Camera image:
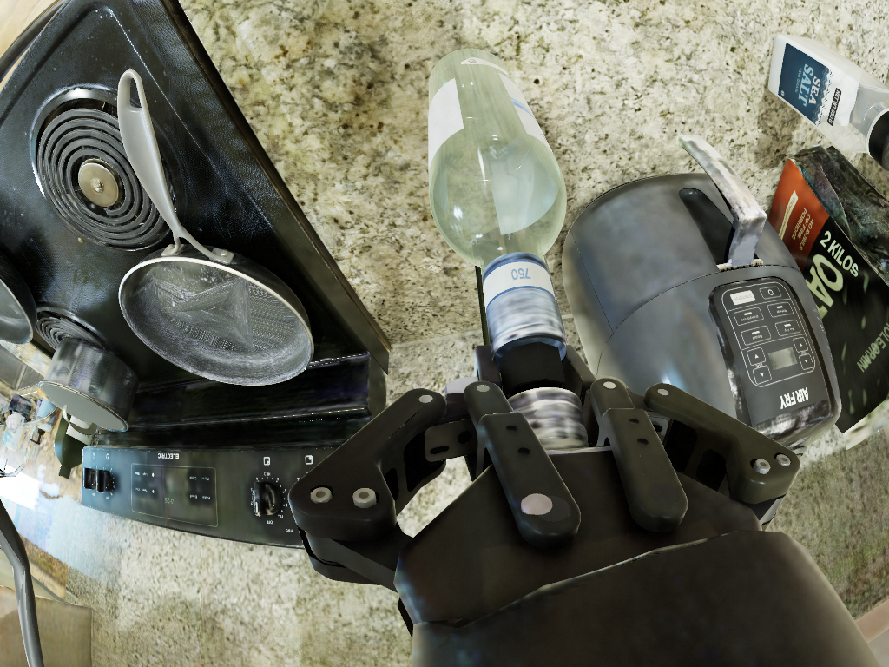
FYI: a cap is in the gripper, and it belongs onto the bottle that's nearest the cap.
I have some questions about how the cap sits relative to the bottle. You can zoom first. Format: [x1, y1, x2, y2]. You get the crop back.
[470, 330, 620, 480]
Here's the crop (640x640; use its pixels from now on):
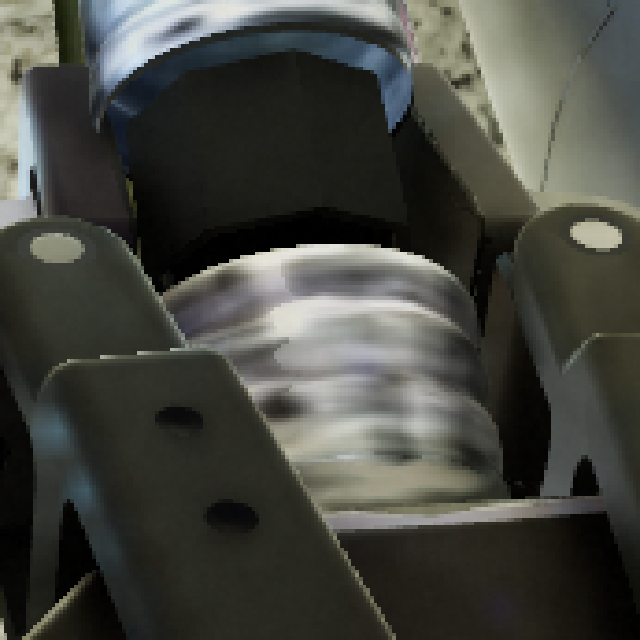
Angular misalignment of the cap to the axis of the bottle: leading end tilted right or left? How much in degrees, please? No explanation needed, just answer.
1.4 degrees right
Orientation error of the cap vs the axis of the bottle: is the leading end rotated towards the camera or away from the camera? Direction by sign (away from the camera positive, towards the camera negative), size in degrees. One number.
6.1
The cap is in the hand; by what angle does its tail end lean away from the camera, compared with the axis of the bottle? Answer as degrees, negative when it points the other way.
-6.1
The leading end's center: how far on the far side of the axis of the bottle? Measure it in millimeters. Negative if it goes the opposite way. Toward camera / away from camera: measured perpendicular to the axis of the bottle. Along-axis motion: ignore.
-2
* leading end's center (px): (298, 336)
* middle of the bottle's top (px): (282, 273)
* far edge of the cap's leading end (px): (309, 413)
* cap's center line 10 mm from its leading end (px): (312, 445)
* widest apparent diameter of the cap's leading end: 357 px
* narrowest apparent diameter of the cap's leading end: 169 px
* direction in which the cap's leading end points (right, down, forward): [0.02, -0.77, 0.64]
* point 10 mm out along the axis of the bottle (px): (299, 382)
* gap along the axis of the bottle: 7 mm
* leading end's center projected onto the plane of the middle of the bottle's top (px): (287, 264)
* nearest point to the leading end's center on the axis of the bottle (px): (293, 345)
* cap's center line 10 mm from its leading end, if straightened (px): (315, 449)
